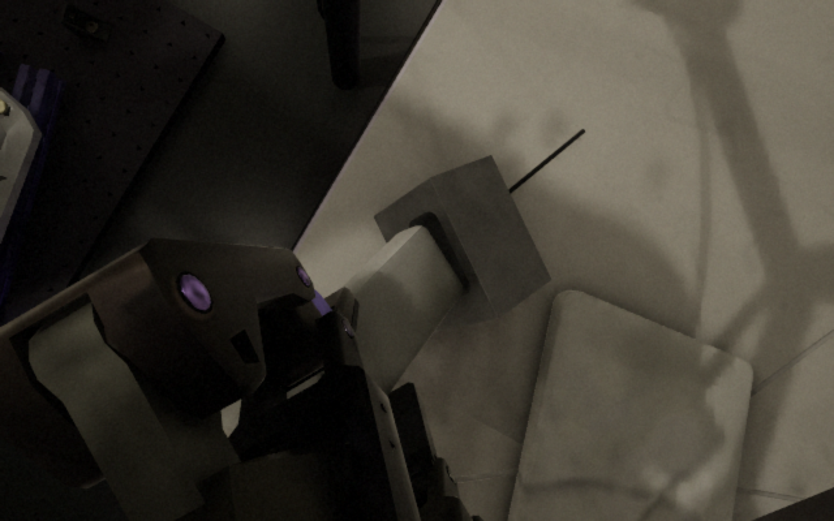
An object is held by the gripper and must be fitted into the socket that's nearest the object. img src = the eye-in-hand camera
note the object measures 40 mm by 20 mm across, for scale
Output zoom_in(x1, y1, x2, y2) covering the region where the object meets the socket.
zoom_in(270, 170, 520, 420)
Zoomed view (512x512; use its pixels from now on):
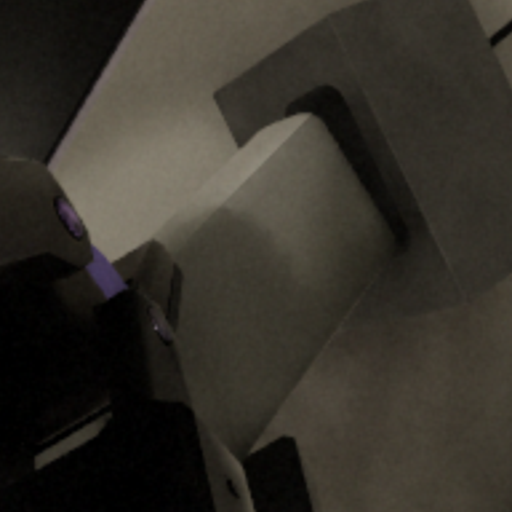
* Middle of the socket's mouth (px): [345, 177]
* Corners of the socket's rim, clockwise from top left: [278, 109], [333, 77], [418, 250], [355, 269]
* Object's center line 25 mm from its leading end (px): [279, 247]
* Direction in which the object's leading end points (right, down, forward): [0.50, -0.55, 0.67]
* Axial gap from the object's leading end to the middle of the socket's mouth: 5.2 mm
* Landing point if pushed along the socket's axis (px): [349, 175]
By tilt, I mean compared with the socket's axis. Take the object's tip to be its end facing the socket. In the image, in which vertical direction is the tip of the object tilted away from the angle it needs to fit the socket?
Up
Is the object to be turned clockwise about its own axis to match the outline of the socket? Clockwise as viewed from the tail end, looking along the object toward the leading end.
No
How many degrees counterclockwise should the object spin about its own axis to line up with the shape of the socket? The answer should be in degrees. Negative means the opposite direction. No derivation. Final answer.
+6
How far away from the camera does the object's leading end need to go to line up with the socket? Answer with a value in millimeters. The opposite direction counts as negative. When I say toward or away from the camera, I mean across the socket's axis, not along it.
+1.9
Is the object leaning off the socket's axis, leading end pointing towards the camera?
No
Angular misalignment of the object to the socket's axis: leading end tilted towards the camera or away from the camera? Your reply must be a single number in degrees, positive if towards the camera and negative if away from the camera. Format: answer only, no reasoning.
-6
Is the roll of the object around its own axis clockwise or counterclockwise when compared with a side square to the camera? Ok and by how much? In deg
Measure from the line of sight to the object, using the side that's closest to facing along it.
23° clockwise
